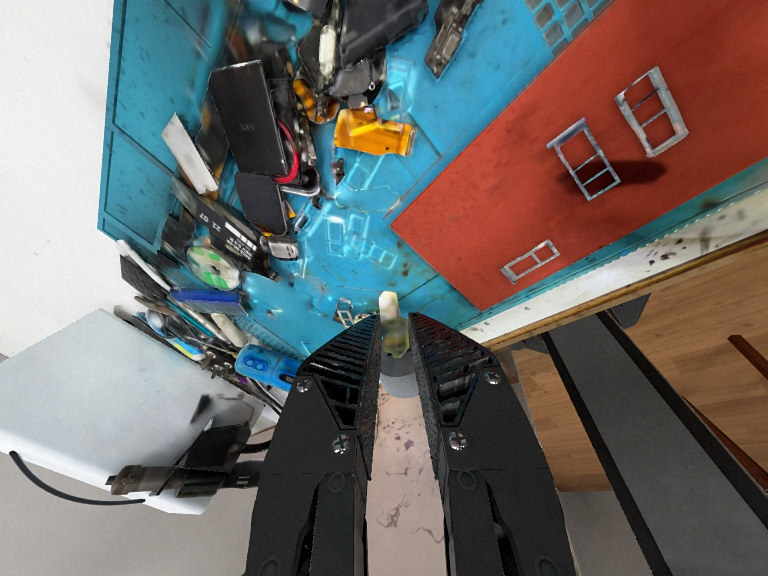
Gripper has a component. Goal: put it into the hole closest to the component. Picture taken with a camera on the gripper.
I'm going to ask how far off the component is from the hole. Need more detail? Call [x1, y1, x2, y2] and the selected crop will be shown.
[310, 260, 450, 400]
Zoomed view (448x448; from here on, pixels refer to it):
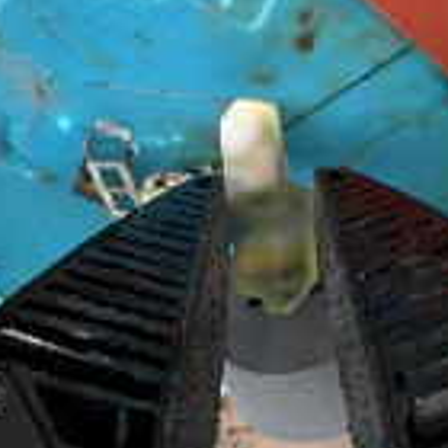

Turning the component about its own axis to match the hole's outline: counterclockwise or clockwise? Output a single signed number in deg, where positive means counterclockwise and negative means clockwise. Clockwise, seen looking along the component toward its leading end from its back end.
-1

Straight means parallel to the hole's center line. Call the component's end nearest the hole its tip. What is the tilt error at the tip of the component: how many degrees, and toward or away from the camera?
6° toward the camera

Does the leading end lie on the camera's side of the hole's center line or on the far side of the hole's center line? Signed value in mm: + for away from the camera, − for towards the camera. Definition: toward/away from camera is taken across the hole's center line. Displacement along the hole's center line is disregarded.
-4.7

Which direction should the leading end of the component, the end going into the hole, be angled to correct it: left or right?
right

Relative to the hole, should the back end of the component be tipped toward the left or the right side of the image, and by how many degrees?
Toward the left side, 5 degrees

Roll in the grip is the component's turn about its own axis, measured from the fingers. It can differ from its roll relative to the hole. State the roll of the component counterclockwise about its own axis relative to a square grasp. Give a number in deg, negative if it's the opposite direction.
+4
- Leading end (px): [283, 312]
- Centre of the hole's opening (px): [286, 295]
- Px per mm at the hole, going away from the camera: 4.0
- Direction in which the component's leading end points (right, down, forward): [0.20, 0.88, 0.43]
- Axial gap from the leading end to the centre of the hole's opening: 1.0 mm
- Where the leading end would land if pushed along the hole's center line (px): [285, 316]
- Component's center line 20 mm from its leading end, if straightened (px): [257, 236]
